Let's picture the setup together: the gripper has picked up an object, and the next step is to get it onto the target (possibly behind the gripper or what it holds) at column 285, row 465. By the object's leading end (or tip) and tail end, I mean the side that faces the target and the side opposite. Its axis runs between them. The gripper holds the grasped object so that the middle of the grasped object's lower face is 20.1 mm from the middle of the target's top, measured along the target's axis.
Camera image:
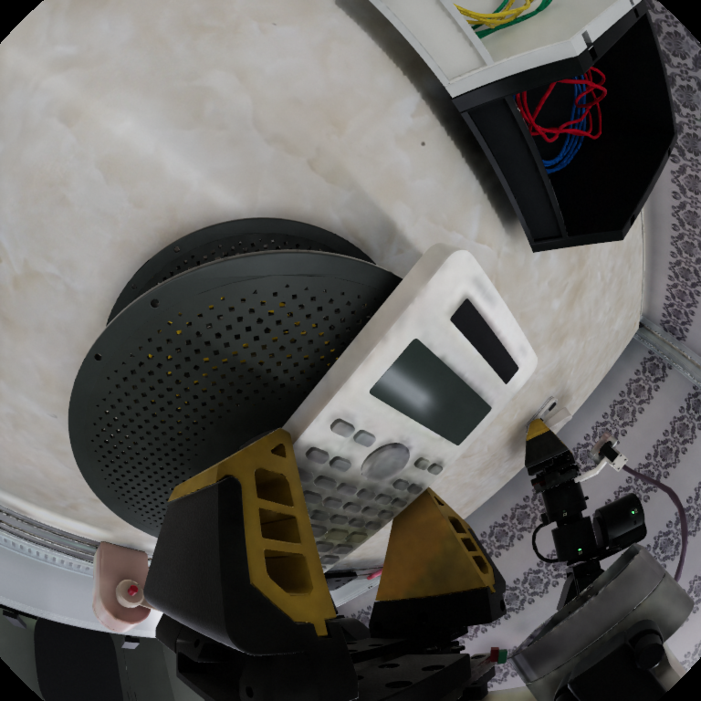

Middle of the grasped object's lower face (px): (359, 455)
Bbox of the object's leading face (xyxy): [187, 232, 523, 560]
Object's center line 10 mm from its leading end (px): (369, 472)
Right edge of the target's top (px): (462, 389)
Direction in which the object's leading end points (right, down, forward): [-0.35, -0.44, 0.83]
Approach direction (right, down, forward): [-0.37, -0.53, 0.76]
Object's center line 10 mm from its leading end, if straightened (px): (369, 474)
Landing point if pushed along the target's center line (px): (342, 422)
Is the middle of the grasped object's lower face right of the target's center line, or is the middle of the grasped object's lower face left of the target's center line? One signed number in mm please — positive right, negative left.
32.2
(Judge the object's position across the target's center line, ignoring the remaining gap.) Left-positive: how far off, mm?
-32.2 mm
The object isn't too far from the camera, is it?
No, it isn't.
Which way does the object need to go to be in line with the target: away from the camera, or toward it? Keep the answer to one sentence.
It needs to go away from the camera.
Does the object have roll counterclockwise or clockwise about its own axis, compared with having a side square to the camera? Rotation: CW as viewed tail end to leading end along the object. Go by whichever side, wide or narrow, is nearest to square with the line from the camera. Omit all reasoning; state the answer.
Counterclockwise
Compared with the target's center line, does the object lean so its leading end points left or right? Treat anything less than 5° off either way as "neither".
neither
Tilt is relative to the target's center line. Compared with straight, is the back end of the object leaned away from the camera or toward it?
Toward the camera
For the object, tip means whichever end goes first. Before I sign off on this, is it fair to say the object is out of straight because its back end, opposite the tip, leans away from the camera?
No
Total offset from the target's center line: 35.4 mm
